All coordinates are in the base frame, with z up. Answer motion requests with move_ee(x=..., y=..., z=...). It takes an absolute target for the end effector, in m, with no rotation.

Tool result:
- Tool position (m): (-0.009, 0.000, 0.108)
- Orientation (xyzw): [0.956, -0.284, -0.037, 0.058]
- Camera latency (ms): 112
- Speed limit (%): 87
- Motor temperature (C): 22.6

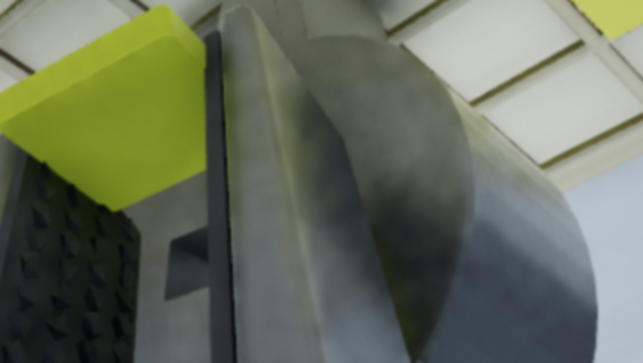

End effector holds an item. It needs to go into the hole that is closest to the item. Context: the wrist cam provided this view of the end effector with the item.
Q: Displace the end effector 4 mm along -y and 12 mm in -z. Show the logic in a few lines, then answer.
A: Now at (-0.009, 0.000, 0.108)
Move by (0.000, -0.004, -0.012)
x: -0.009 + 0.000 = -0.009
y: 0.000 - 0.004 = -0.004
z: 0.108 - 0.012 = 0.096
So: move_ee(x=-0.009, y=-0.004, z=0.096)
